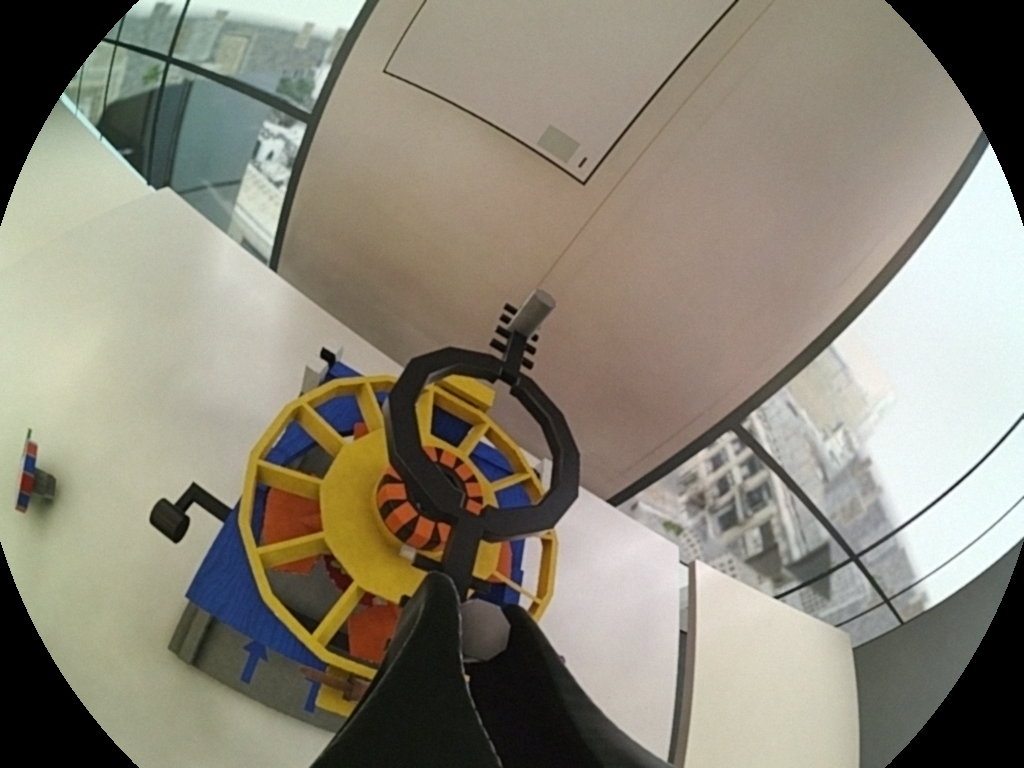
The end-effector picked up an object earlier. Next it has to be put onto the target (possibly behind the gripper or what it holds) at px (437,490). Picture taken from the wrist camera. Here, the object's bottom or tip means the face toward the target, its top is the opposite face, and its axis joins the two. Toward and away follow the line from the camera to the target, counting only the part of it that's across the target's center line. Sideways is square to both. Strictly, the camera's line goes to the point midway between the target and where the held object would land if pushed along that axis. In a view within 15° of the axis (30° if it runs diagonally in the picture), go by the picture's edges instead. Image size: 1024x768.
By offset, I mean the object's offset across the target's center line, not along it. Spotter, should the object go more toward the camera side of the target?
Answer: No
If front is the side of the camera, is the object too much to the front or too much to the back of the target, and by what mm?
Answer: Too much to the front, 14.4 mm.
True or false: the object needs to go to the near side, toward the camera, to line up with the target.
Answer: False
